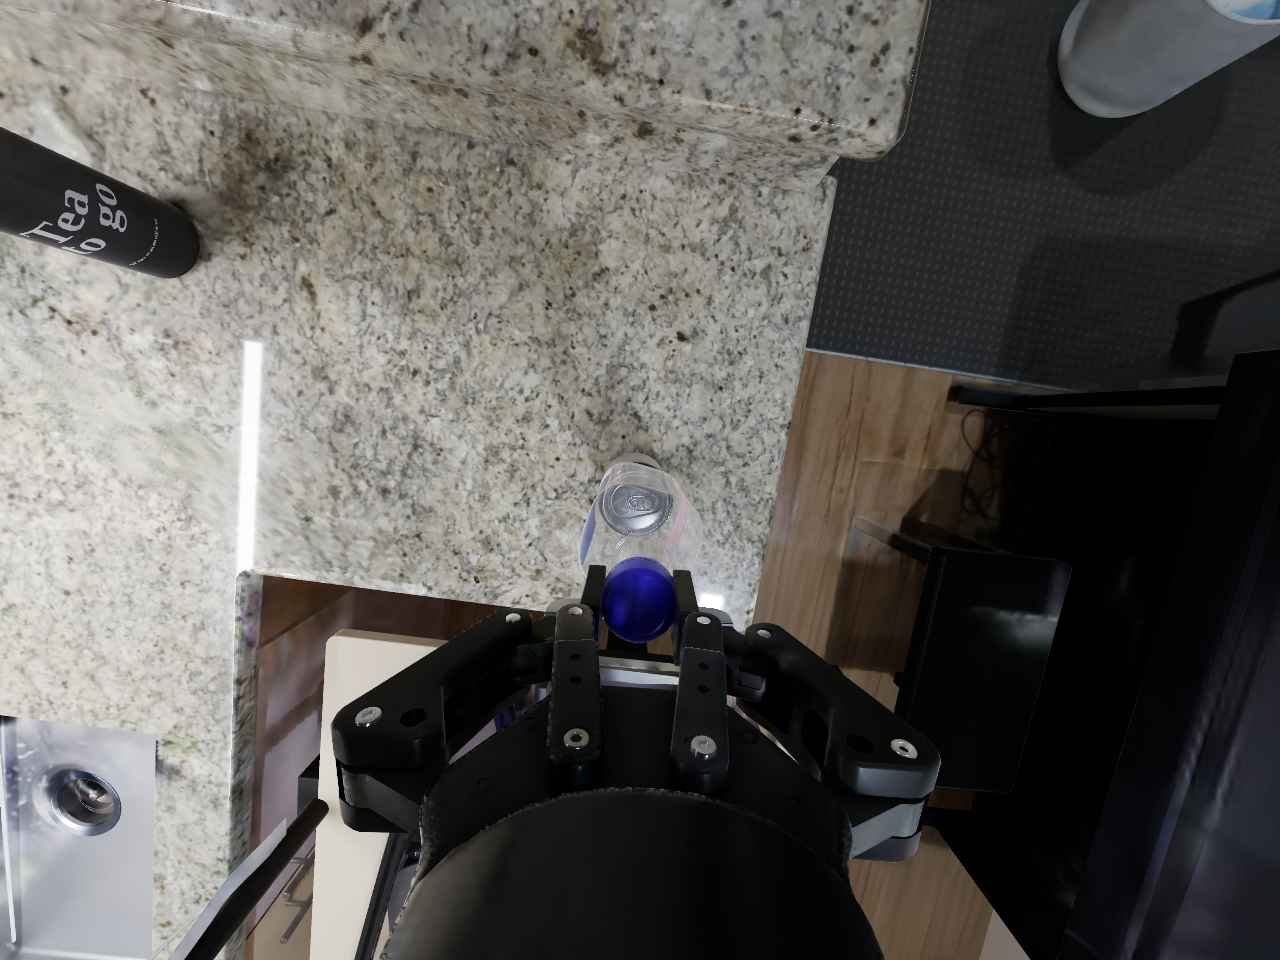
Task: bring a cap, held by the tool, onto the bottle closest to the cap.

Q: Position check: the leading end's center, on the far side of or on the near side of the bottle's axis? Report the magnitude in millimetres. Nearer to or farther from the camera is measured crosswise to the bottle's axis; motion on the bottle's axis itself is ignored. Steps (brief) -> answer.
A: Leading end at (639, 591), bottle at (644, 579)
Gap along the axis ≈ 10.0 mm
Pushed straight on, it lands at (638, 583)
Its miss has a component of 3.5 px to the far side
Scale that way ≈ 2.16 px/mm
Offset = 3.5 / 2.16 = 1.6 mm
=> far side, 1.6 mm
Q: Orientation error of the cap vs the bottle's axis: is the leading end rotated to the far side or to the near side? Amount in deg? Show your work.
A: If it were straight, the cap would be seen about 22° from end-on
It's seen about 18° from end-on
Its back end leans 22 - 18 = 4° to the near side, so its leading end points to the far side
=> far side, 4 degrees
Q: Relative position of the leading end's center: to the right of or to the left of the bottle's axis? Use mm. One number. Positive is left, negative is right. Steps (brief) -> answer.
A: Leading end at (639, 591), bottle at (644, 579)
Gap along the axis ≈ 10.0 mm
Pushed straight on, it lands at (638, 583)
Its miss has a component of 6.4 px left
Scale that way ≈ 2.25 px/mm
Offset = 6.4 / 2.25 = 2.8 mm
=> 2.8
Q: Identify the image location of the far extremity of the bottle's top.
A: (646, 606)
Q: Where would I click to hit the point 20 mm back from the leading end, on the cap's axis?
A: (639, 608)
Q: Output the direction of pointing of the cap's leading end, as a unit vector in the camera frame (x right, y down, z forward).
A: [0.00, -0.08, 1.00]
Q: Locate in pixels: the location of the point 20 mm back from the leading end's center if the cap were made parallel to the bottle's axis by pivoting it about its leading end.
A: (640, 612)
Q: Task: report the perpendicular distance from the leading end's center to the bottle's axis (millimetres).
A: 3.3 mm
